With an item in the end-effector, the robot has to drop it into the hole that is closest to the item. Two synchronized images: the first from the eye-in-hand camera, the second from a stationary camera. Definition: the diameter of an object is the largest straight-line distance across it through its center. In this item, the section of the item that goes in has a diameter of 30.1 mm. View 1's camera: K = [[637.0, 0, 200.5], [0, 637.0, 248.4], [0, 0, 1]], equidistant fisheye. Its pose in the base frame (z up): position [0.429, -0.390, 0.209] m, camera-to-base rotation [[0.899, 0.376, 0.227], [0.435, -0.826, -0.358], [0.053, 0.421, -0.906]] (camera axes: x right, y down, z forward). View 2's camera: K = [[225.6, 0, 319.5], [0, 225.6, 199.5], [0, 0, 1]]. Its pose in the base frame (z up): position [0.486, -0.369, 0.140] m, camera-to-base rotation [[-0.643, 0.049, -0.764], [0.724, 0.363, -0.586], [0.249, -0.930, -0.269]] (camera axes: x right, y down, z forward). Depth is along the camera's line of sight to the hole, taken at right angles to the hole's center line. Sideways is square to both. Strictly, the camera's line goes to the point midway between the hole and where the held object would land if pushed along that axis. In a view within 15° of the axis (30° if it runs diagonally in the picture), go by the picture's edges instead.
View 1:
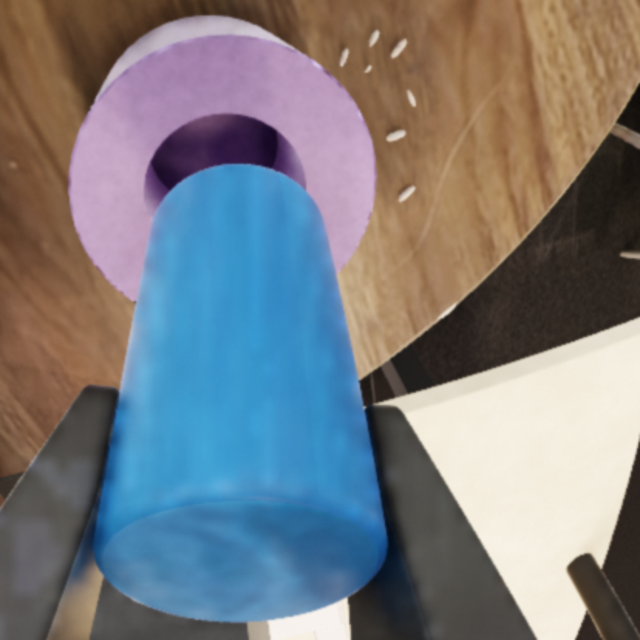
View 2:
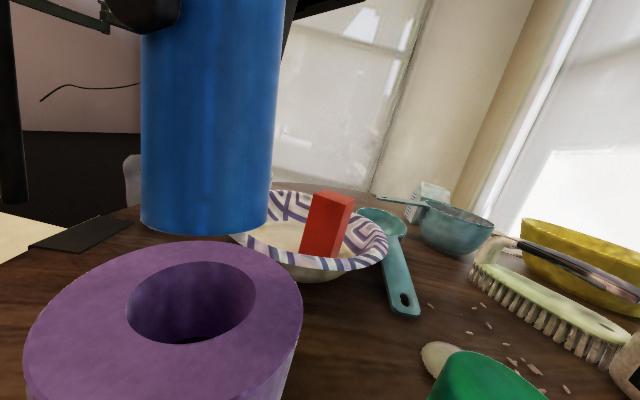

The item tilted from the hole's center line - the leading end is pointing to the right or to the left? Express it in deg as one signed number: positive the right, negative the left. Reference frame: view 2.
5
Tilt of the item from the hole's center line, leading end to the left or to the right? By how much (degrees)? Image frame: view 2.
right, 5°
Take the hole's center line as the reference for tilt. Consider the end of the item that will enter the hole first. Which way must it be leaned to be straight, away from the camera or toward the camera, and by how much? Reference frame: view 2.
Away from the camera, 10°
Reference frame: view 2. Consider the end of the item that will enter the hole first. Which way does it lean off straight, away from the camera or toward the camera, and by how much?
Toward the camera, 10°
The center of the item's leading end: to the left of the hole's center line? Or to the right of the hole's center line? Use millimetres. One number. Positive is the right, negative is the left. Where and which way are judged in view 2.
0
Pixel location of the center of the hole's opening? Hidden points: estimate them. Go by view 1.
x=225, y=193
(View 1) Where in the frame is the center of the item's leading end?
x=238, y=239
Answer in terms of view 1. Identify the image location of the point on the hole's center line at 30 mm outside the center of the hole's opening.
x=242, y=256
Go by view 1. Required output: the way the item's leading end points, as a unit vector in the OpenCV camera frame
[0.03, -0.57, 0.82]
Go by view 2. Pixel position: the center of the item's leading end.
x=210, y=219
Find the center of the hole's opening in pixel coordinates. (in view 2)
x=199, y=293
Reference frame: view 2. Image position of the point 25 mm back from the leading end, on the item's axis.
x=214, y=124
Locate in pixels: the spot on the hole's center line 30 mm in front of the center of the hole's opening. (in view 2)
x=211, y=200
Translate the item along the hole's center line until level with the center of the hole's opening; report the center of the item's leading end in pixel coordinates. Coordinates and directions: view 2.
x=200, y=293
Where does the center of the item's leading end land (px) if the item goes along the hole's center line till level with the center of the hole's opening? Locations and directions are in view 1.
x=225, y=190
